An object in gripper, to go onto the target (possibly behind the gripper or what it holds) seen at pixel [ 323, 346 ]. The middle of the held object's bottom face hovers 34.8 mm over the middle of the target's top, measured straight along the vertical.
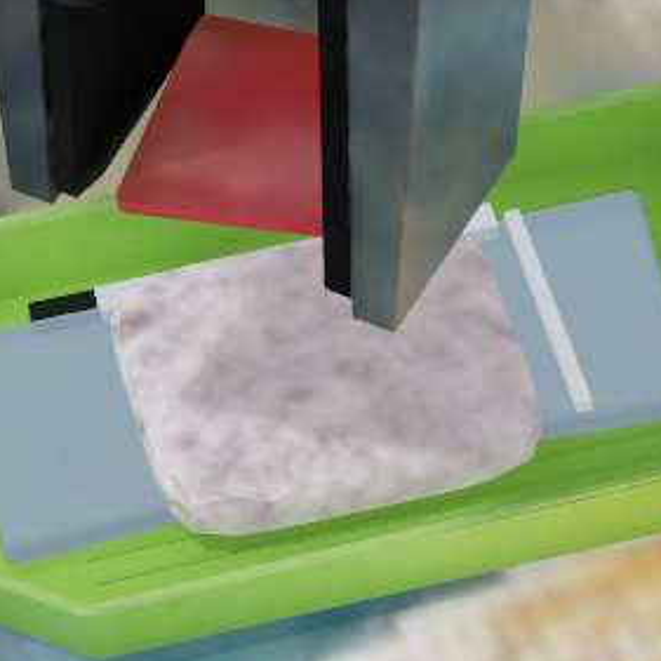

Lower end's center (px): [278, 142]
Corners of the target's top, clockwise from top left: [114, 274], [455, 202], [536, 418], [187, 494]
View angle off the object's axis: 44 deg
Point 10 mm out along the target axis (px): [319, 271]
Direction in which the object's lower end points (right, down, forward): [-0.01, 0.67, 0.74]
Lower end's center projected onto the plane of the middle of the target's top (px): [294, 408]
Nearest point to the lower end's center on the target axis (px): [309, 80]
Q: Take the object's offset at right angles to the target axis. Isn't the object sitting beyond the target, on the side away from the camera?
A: No
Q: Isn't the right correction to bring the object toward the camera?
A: No
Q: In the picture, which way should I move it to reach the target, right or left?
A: right
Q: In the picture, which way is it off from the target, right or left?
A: left
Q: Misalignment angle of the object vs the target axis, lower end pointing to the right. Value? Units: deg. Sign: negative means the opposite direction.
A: -1
